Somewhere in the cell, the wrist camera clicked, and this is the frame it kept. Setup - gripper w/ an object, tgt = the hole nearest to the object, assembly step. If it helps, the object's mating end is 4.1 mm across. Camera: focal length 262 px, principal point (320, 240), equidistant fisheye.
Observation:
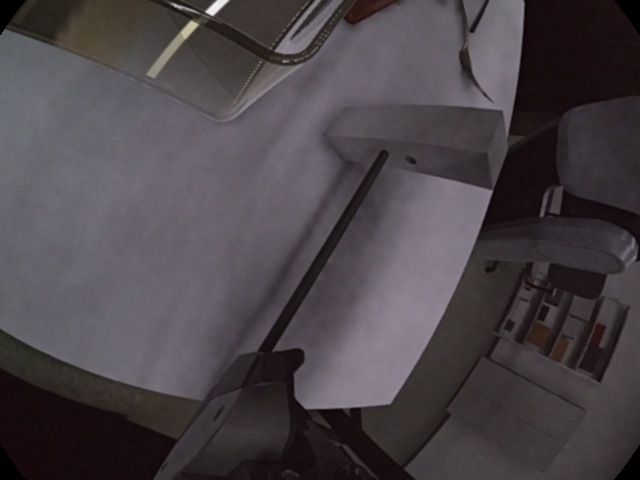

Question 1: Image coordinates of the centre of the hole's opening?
(411, 160)
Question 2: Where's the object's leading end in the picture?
(385, 151)
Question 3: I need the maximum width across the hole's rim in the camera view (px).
13 px
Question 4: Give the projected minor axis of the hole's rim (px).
6 px
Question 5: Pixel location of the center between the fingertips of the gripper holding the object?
(243, 375)
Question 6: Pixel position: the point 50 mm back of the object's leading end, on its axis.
(320, 259)
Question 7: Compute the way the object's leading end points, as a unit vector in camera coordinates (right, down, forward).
[0.52, -0.85, 0.11]
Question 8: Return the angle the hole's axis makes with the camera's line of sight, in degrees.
58°
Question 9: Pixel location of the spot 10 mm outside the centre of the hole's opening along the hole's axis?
(400, 177)
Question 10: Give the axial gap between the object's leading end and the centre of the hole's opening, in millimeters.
7 mm
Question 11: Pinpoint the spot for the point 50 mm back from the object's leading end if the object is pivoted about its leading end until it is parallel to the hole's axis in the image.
(314, 255)
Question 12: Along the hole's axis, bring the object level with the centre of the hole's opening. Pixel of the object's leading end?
(393, 140)
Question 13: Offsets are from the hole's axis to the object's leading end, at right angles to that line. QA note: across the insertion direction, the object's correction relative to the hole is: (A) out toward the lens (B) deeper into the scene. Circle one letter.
B
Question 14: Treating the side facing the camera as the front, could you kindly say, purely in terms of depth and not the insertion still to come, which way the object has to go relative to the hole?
Toward the back
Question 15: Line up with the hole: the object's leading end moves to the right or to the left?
Right
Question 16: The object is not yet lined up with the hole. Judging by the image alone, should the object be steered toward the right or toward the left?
Toward the right
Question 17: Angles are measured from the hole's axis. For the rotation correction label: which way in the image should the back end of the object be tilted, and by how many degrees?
Left, 3°
